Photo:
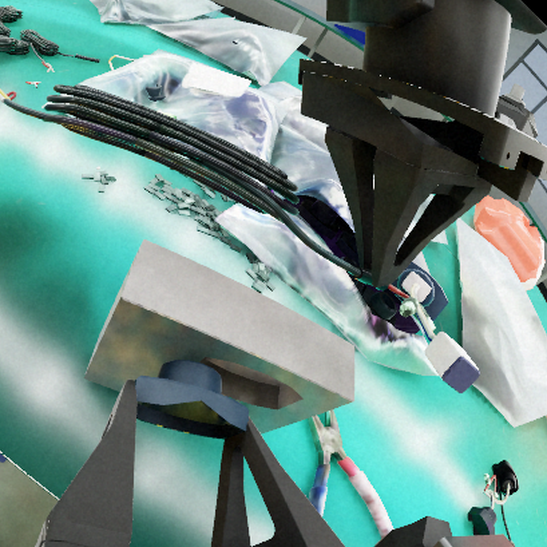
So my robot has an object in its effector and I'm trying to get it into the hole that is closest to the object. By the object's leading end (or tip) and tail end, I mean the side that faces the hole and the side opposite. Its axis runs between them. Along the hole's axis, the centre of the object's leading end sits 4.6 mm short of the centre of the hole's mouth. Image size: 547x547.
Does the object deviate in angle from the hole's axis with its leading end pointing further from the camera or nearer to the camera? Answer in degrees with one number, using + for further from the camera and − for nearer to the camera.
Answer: -2
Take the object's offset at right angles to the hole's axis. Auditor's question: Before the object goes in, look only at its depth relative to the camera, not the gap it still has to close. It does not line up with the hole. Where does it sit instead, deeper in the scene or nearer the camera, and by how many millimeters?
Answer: Nearer the camera, 13.7 mm
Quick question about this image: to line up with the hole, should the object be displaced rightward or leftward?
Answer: It should be displaced rightward.
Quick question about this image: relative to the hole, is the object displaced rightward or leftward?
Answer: It's displaced leftward.
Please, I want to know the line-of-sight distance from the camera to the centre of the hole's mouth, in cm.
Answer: 17.4 cm
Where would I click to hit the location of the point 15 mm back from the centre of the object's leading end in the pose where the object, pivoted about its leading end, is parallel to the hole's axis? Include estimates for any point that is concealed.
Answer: [184, 402]
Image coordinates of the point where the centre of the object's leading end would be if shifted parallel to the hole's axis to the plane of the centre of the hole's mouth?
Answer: [193, 362]
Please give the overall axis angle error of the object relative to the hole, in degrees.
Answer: 4
